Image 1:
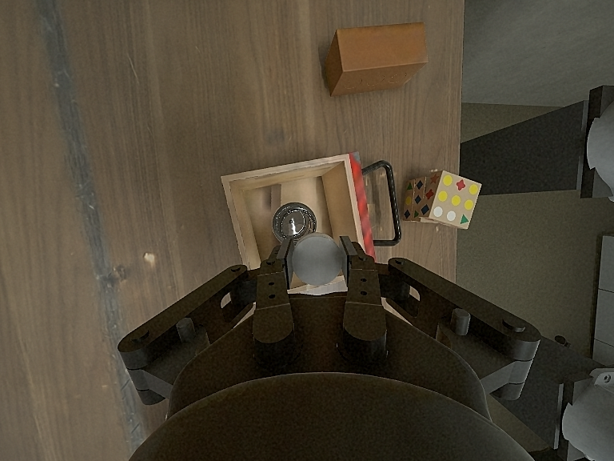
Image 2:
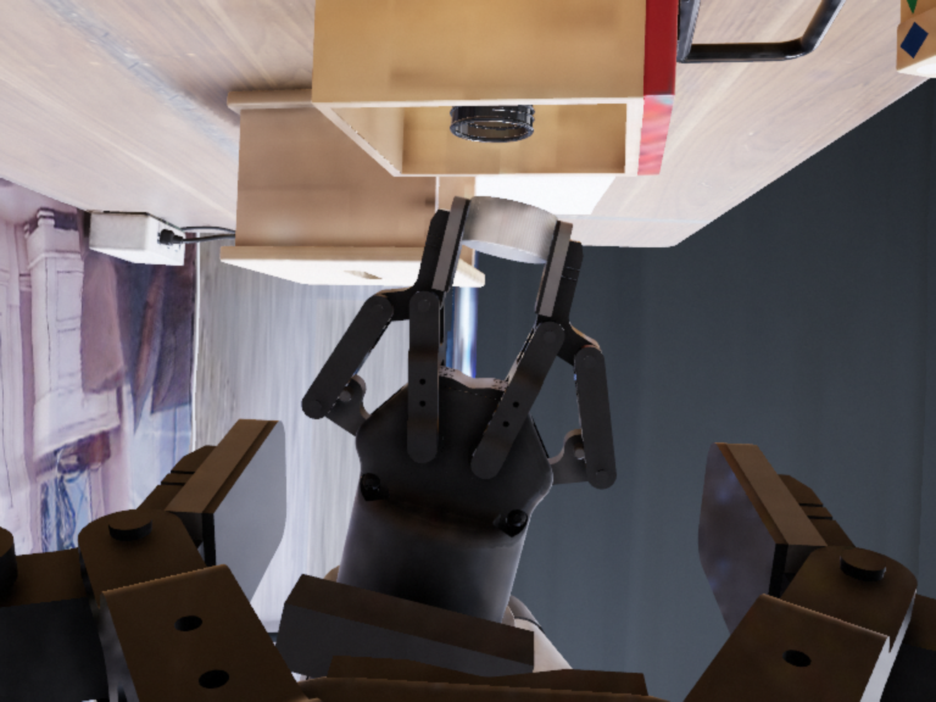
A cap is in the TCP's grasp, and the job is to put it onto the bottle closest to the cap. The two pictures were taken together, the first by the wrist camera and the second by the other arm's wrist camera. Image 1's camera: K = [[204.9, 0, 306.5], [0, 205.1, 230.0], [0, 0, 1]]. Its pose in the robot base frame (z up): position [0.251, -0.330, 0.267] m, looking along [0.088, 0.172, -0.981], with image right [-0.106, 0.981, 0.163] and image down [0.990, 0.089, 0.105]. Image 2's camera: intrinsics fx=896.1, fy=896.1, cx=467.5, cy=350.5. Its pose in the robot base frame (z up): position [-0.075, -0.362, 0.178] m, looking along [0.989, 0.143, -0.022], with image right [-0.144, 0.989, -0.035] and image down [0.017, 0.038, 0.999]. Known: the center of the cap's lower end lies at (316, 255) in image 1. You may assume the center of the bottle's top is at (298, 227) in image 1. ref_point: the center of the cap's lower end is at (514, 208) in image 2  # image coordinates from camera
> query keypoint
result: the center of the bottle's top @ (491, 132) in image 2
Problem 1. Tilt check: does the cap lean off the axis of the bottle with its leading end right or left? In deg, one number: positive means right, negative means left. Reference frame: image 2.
12
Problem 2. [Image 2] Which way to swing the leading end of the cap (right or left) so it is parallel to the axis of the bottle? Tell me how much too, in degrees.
left, 12°
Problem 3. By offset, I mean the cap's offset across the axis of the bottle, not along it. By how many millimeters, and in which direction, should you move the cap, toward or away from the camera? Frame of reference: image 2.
20.9 mm toward the camera
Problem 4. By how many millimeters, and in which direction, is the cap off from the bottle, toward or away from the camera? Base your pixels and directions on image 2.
20.9 mm away from the camera
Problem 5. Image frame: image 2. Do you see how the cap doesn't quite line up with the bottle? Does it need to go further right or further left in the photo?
It needs to go further left.
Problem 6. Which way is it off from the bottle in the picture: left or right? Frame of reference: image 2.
Right
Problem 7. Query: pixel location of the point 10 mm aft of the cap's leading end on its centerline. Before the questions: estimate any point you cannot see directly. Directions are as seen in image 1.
(316, 258)
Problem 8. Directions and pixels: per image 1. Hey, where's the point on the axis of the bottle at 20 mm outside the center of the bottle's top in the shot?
(301, 229)
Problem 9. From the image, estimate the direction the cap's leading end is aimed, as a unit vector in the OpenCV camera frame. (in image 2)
[0.23, -0.97, 0.01]
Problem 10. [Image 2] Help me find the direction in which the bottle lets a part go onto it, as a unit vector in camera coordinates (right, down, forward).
[0.03, -1.00, 0.02]
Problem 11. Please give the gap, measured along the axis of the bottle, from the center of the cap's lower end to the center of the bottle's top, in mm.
25.5 mm
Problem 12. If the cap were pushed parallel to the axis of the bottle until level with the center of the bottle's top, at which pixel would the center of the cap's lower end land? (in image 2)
(516, 146)
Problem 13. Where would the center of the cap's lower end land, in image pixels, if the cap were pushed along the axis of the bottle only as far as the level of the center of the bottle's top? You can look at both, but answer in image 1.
(310, 248)
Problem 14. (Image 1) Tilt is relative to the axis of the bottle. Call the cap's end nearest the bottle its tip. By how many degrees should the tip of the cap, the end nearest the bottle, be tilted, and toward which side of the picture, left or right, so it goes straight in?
12° to the left
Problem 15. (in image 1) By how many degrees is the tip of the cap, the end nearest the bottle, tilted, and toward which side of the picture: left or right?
12° to the right
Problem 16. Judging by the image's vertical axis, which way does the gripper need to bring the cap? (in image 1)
Up
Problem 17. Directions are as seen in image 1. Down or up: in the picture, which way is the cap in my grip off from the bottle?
down
